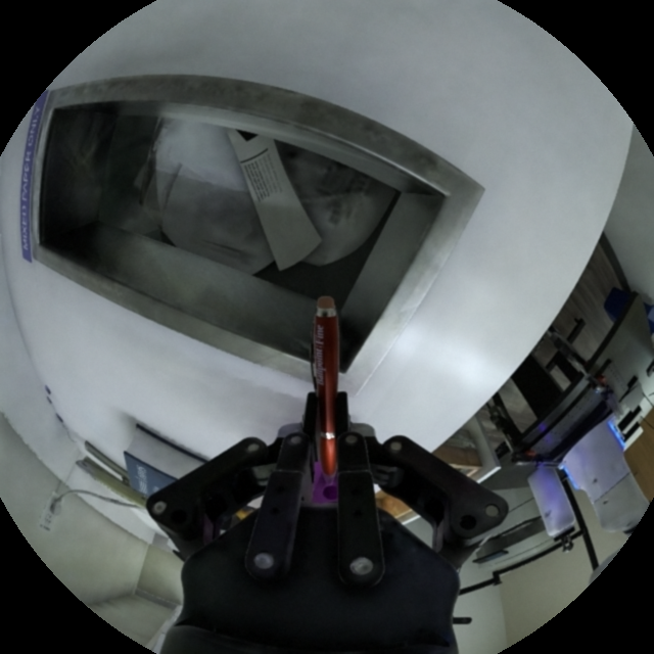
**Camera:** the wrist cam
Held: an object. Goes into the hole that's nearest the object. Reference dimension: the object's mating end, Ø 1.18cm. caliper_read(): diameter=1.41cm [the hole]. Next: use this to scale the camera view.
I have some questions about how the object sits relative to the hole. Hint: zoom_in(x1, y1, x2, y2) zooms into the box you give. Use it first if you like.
zoom_in(270, 410, 380, 520)
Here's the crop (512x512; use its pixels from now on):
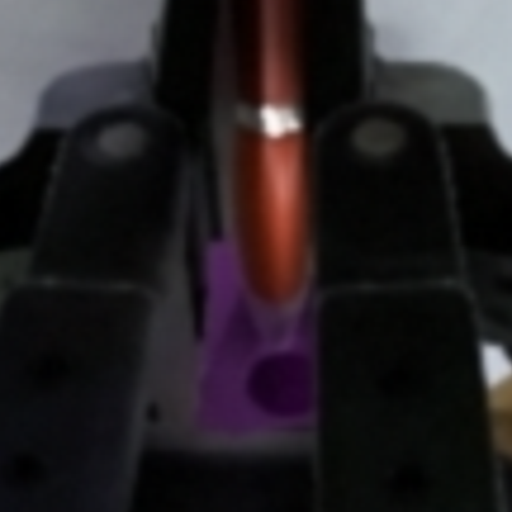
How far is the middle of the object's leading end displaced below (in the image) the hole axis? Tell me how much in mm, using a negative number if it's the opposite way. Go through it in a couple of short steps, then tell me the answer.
Leading end at (276, 336), hole at (287, 375)
Gap along the axis ≈ 2.9 mm
Pushed straight in, it lands at (276, 339)
Its miss has a component of 36.7 px toward the top of the picture
Scale that way ≈ 5.82 px/mm
Offset = 36.7 / 5.82 = 6.3 mm
Answer: -6.3
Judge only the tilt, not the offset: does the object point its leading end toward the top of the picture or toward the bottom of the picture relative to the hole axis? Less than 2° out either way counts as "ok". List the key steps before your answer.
Leading end at (276, 336)
50 mm back along its center line: (275, 118)
If it were straight, that would be at (282, 280)
The difference has a component of 174.6 px toward the top of the picture
At about 7.37 px/mm, that's 174.6 / 7.37 = 23.7 mm
Its back end leans asin(23.7 / 50) = 28° that way, so its leading end points toward the bottom of the picture
Answer: Down
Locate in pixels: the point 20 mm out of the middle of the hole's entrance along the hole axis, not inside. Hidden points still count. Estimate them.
(290, 361)
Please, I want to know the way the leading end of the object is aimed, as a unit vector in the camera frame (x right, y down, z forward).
[0.01, 0.95, 0.32]
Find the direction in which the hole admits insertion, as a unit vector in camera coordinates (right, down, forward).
[0.00, 0.68, 0.73]
